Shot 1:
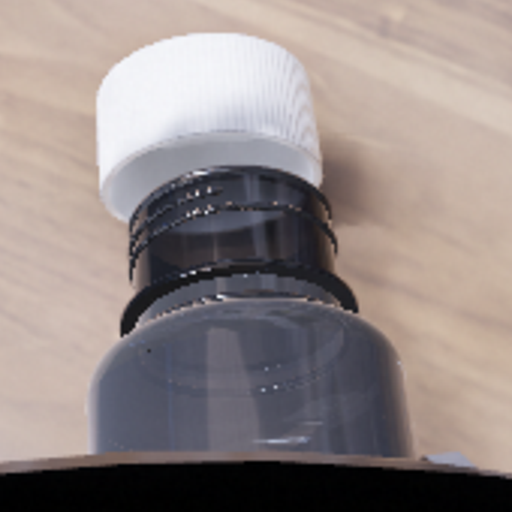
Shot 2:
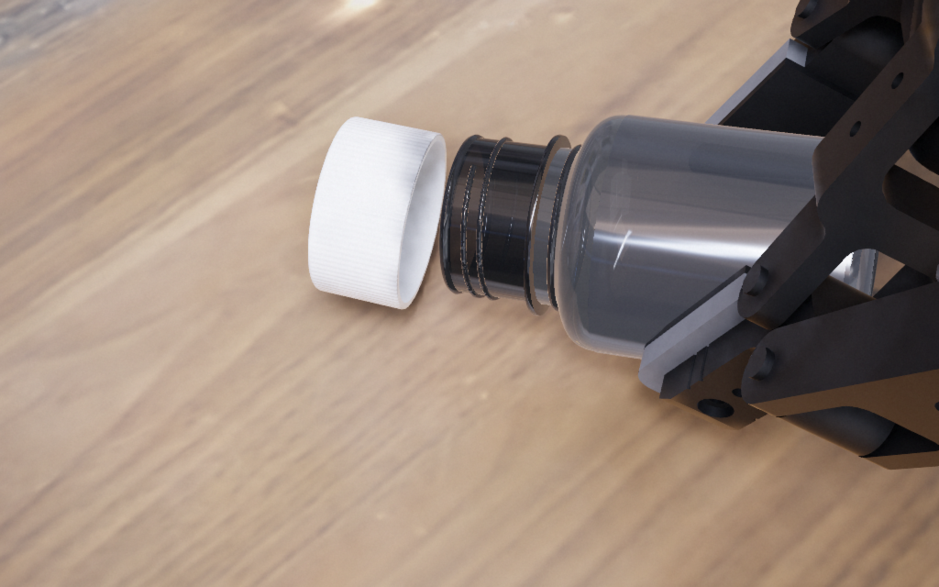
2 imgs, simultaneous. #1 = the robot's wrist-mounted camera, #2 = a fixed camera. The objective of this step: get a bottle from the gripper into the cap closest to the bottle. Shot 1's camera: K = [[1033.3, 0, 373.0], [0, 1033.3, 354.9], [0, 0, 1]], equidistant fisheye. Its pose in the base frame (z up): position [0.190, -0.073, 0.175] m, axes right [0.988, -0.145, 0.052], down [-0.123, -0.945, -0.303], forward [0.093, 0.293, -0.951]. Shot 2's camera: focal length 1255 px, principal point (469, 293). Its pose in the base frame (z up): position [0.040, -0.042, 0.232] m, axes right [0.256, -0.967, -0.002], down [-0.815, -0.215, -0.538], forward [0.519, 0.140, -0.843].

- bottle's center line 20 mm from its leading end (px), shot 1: (240, 334)
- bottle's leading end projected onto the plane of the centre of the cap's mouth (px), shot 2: (425, 206)
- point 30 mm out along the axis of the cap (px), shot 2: (566, 252)
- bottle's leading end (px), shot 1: (230, 223)
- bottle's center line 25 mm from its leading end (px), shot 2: (583, 229)
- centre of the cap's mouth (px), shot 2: (422, 221)
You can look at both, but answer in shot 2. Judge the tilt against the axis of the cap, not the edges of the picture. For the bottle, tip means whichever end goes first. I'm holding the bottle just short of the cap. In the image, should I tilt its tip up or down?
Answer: Up
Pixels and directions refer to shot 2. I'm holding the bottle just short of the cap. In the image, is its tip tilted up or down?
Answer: Down
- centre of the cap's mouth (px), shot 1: (211, 187)
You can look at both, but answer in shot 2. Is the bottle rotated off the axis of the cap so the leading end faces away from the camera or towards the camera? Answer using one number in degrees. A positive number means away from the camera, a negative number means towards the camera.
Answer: 7
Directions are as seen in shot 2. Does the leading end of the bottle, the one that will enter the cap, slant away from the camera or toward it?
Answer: away
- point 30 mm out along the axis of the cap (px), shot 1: (229, 361)
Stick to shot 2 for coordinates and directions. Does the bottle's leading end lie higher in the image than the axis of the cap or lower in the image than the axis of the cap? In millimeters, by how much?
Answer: 3 mm higher
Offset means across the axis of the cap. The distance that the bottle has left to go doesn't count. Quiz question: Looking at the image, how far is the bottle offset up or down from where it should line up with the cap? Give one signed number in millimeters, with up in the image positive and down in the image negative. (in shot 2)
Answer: +3 mm
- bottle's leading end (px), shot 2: (462, 214)
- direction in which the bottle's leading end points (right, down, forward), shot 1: [-0.14, -0.89, 0.43]
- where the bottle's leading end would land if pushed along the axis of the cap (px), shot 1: (226, 179)
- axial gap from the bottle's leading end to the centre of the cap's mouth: 8 mm
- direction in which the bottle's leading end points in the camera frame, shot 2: [-0.95, -0.14, 0.27]
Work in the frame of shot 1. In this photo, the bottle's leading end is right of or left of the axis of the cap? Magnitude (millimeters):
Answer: 2 mm right
